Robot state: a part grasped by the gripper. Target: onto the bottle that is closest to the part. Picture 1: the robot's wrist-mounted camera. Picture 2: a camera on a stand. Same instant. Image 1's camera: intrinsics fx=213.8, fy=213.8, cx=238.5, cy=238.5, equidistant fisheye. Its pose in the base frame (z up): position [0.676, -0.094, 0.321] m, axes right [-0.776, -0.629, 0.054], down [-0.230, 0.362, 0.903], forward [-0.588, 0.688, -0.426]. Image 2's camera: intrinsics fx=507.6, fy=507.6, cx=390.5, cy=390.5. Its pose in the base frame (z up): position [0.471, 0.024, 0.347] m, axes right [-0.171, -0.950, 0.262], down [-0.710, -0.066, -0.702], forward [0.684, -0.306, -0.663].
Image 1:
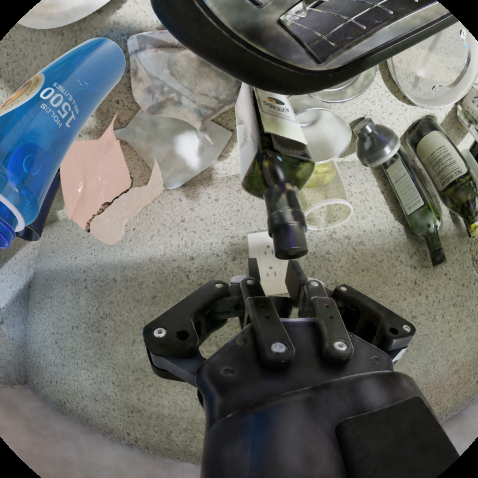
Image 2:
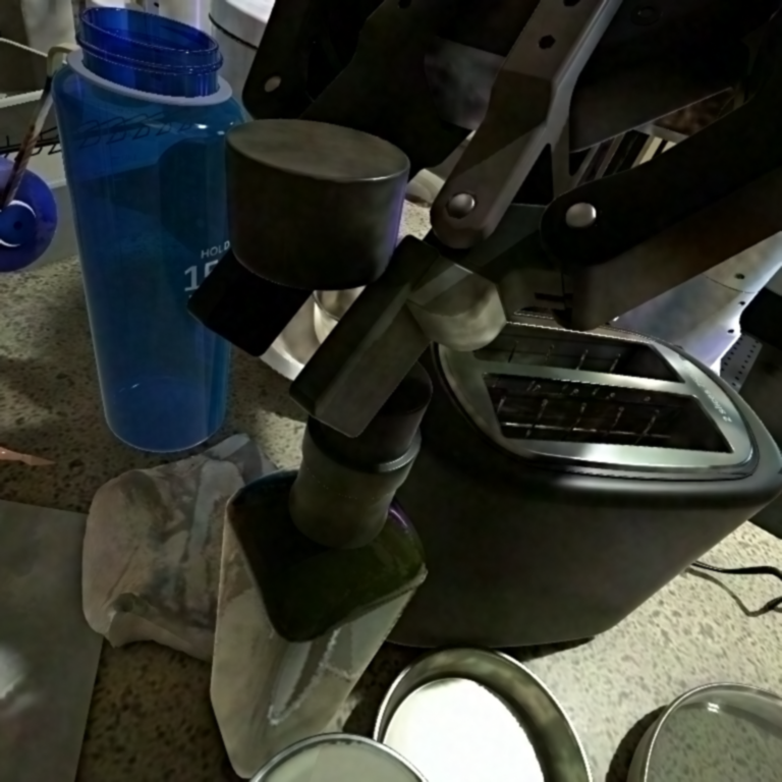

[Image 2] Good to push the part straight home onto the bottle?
No. Swing the part's tail end 6° right and 3° closer to the camera, pivoting on its leading end. Move the part 21 mm right and 4 mm farther from the camera. Then push it straight on.
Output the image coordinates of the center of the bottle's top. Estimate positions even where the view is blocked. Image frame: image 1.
[291, 254]
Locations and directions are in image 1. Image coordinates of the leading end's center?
[272, 299]
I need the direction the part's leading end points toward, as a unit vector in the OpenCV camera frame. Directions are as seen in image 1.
[0.06, -0.91, 0.40]
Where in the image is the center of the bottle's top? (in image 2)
[383, 375]
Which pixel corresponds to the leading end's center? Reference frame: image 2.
[313, 252]
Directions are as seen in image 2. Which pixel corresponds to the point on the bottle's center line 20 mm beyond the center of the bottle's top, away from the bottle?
[407, 307]
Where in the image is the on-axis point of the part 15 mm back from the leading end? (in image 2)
[318, 170]
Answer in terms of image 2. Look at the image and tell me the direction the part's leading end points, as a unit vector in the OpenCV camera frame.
[-0.16, 0.75, 0.64]
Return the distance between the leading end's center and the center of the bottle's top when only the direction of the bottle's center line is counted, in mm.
29 mm
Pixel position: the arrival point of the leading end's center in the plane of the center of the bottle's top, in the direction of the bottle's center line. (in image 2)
[292, 364]
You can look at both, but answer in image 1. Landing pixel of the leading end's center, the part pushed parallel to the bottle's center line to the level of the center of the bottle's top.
[269, 262]
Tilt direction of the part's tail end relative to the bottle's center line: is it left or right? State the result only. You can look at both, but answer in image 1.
Left
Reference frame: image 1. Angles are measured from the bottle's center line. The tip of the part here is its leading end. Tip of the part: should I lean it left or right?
Left.
